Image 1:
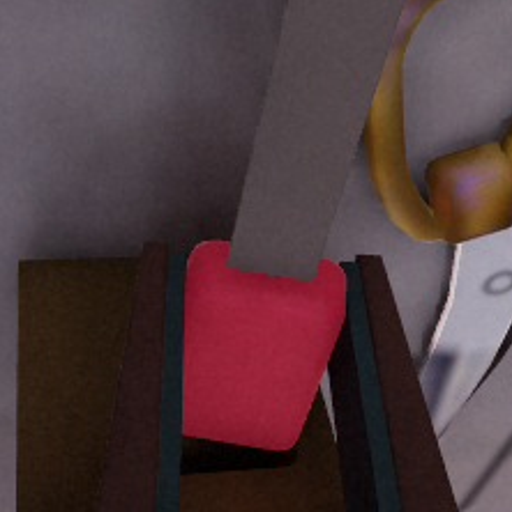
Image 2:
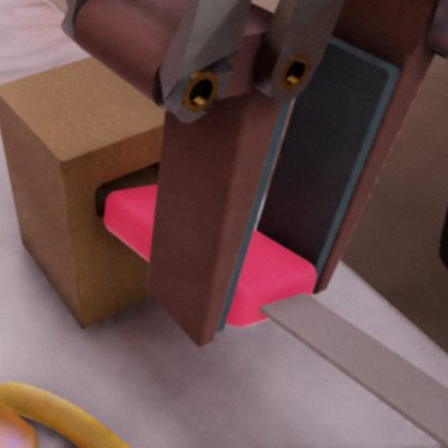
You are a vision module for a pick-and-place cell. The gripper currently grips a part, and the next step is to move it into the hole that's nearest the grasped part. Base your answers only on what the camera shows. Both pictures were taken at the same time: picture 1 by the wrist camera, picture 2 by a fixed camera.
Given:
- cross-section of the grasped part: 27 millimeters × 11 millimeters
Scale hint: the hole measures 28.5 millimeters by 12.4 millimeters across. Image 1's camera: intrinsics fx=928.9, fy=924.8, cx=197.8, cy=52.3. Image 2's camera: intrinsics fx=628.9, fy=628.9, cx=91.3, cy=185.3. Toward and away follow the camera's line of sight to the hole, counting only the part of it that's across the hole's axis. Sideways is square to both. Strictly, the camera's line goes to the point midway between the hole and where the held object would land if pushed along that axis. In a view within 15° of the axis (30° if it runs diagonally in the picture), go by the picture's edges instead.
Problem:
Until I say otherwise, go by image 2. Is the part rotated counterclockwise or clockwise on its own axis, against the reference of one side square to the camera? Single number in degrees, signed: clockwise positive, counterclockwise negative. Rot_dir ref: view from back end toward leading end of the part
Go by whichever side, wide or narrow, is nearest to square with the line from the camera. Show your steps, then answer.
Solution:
Across its leading end, its midline runs from (134, 216) to (138, 185)
Square to the camera, that would run from (127, 214) to (146, 186)
So it's rolled about 35° counterclockwise
Answer: -35
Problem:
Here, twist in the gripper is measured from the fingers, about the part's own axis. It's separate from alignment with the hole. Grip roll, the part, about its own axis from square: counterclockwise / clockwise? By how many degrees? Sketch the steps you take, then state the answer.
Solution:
Across its leading end, its midline runs from (134, 216) to (138, 185)
Square in the fingers, that would run from (136, 215) to (137, 185)
So it's rolled about 6° clockwise
Answer: clockwise, 6°
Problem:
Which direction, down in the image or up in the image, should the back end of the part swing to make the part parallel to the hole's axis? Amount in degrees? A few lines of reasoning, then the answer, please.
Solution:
Leading end at (136, 200)
50 mm back along its center line: (257, 283)
If it were straight, that would be at (247, 309)
The difference has a component of 25.5 px up in the image
At about 4.23 px/mm, that's 25.5 / 4.23 = 6.0 mm
Its back end leans asin(6.0 / 50) = 7° that way, so its leading end points down in the image
Answer: down, 7°
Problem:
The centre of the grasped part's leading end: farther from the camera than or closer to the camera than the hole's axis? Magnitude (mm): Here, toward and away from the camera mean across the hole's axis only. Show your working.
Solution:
Image 2: leading end at (136, 200), hole at (137, 187)
Image 1: leading end at (230, 421), hole at (226, 441)
Let g be the gap along the axis, d the offset away from image 2's camera, and s the offset downward in image 2
s ≈ 3.0 mm
In image 2 it looks 2.6 mm out along the axis: 0.73 g + 0.69 d - 0.01 s = 2.6
In image 1 it looks -0.2 mm across the axis (right is positive): -0.83 d + 0.56 s = -0.2
Solving: g = 1.5 mm, d = 2.3 mm
Answer: farther, 2.3 mm
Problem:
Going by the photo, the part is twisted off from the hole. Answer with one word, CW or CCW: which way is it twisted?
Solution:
CW
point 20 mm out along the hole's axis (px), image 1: (241, 385)
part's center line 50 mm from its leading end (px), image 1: (263, 296)
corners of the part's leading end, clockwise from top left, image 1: (176, 388), (290, 407), (287, 455), (169, 435)
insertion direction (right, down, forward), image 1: [-0.12, 0.79, 0.60]
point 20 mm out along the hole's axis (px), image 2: (176, 224)
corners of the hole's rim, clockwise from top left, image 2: (93, 187), (177, 154), (177, 187), (97, 220)
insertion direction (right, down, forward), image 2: [-0.47, -0.50, 0.72]
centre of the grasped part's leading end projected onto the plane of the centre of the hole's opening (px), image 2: (134, 198)
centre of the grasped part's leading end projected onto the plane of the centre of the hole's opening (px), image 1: (229, 425)
